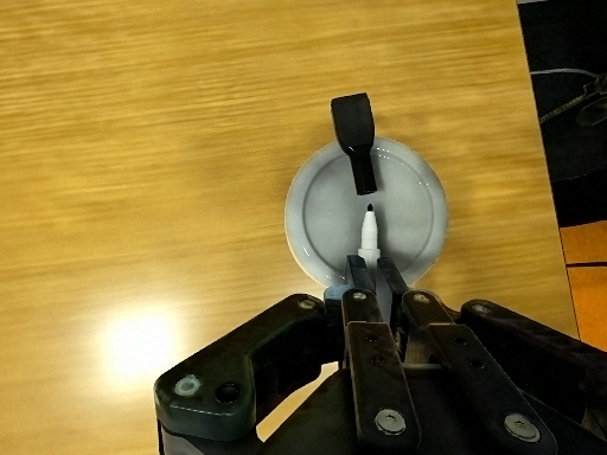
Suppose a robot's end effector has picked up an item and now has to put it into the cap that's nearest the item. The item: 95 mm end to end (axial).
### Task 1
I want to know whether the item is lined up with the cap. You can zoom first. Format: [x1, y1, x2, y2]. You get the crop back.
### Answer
[320, 150, 440, 270]
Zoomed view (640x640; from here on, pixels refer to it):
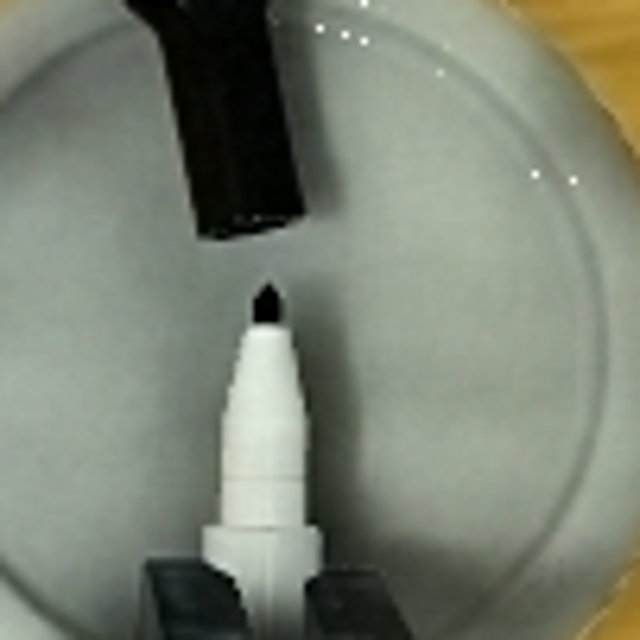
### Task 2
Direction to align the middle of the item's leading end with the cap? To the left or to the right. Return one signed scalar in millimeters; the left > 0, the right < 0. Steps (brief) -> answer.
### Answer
Leading end at (268, 280), cap at (252, 228)
Gap along the axis ≈ 5.3 mm
Pushed straight in, it lands at (256, 220)
Its miss has a component of 5.3 px to the right
Scale that way ≈ 11.68 px/mm
Offset = 5.3 / 11.68 = 0.5 mm
So: 0.5
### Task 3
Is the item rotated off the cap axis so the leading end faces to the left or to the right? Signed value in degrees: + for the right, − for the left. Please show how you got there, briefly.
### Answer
Leading end at (268, 280)
20 mm back along its center line: (263, 514)
If it were straight, that would be at (314, 510)
The difference has a component of 51.3 px to the left
At about 11.93 px/mm, that's 51.3 / 11.93 = 4.3 mm
Its back end leans asin(4.3 / 20) = 12° that way, so its leading end points to the right
So: 12
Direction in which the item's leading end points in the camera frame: [0.03, -1.00, 0.04]
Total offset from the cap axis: 4.7 mm
